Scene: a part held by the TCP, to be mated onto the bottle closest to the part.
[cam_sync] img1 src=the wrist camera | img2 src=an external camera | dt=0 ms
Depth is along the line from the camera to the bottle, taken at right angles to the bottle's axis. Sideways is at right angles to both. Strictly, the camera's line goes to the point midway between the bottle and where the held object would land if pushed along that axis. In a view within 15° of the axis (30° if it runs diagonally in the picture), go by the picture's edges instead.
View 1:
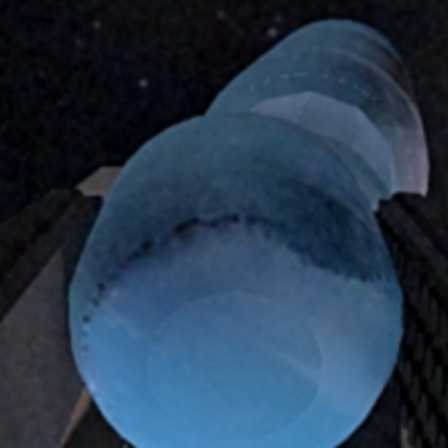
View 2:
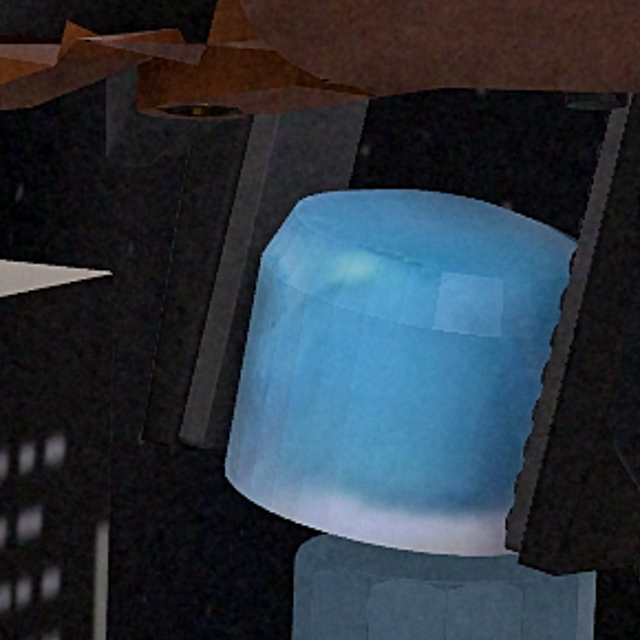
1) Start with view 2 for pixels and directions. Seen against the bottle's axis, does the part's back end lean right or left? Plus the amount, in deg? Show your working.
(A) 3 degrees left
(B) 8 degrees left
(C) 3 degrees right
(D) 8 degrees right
Leading end at [397, 494]
30 mm back along its center line: [444, 235]
If it were straight, that would be at [408, 225]
The difference has a component of 36.5 px right
At about 9.21 px/mm, that's 36.5 / 9.21 = 4.0 mm
Its back end leans asin(4.0 / 30) = 8° that way, so its leading end points left
=> D
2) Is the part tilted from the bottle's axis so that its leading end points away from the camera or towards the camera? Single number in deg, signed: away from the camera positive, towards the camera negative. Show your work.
If it were straight, the part would be seen about 80° from end-on
It's seen about 73° from end-on
Its back end leans 80 - 73 = 7° towards the camera, so its leading end points away from the camera
=> 7
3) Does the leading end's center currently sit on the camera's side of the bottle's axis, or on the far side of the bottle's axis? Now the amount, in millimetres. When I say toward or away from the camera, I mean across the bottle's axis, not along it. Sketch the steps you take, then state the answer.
View 2: leading end at [397, 494], bottle at [446, 553]
View 1: leading end at [236, 246], bottle at [286, 235]
Let g be the gap along the axis, d the offset away from view 2's camera, and s the offset to the right in view 2
s ≈ -5.6 mm
In view 2 it looks 6.3 mm out along the axis: 0.98 g + 0.19 d = 6.3
In view 1 it looks 3.7 mm out along the axis: 0.36 g - 0.67 d - 0.65 s = 3.7
Solving: g = 5.8 mm, d = 3.0 mm
=> 3.0 mm to the far side
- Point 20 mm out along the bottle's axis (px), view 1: [267, 290]
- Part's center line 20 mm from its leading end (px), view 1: [235, 313]
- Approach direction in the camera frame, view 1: [0.16, -0.45, 0.88]
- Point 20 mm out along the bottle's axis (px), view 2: [453, 374]
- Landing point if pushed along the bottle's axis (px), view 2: [395, 546]
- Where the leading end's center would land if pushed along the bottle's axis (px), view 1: [243, 232]
